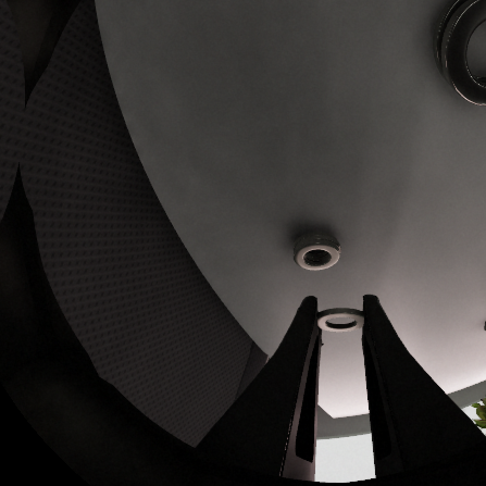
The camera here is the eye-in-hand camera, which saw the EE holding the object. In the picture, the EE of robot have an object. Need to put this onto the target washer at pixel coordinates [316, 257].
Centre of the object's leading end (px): (340, 318)
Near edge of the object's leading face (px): (339, 307)
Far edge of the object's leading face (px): (341, 327)
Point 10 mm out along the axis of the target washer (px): (318, 278)
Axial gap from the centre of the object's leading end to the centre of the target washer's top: 27.5 mm
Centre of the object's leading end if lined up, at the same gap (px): (323, 318)
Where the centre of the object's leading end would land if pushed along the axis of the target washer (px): (332, 259)

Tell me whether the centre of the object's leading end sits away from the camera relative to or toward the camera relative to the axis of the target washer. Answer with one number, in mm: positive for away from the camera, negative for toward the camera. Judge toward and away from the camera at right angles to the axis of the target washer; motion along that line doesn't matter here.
2.1

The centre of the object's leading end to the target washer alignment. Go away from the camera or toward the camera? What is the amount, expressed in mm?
2.1 mm toward
